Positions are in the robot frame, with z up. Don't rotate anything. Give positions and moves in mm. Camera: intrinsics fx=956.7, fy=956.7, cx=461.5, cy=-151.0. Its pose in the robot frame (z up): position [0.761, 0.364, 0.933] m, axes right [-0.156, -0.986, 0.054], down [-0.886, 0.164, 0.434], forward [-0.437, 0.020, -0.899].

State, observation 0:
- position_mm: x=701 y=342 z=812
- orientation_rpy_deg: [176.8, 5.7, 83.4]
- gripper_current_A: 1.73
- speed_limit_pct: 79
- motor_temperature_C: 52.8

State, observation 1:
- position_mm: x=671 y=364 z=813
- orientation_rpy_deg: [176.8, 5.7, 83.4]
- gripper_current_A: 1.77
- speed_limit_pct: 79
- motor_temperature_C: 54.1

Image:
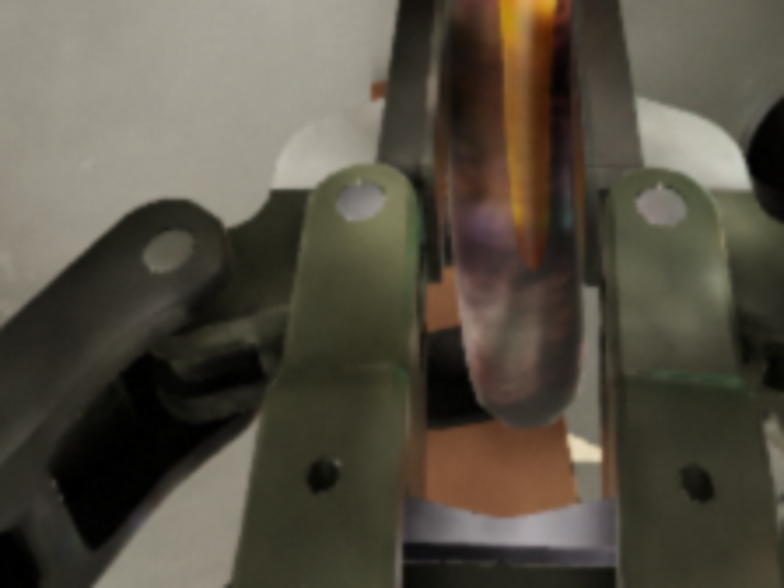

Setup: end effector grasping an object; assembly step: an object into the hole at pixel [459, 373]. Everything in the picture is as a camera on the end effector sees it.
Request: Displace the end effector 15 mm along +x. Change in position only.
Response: x=15 y=0 z=0
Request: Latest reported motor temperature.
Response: 54.1 C
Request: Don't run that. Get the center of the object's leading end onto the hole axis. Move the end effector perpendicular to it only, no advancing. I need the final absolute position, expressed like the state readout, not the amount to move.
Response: x=671 y=377 z=802
